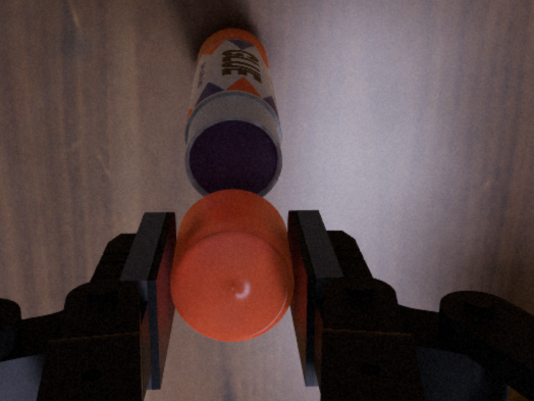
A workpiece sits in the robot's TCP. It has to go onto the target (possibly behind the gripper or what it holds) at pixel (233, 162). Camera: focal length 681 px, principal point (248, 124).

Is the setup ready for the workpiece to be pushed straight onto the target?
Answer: No. Tilt the workpiece's back end 8° away from the viewer, pivoting on its leading end. Move the workpiece 16 mm toward the viewer. Then guide it straight on.
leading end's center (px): (232, 241)
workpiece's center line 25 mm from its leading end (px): (232, 288)
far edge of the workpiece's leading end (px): (233, 293)
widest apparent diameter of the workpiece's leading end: 111 px
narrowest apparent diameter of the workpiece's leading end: 103 px
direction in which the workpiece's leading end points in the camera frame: [-0.02, -0.22, 0.98]
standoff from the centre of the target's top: 12 mm
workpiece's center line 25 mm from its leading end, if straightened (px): (233, 303)
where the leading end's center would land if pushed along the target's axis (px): (232, 218)
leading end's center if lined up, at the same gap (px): (233, 183)
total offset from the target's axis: 16 mm
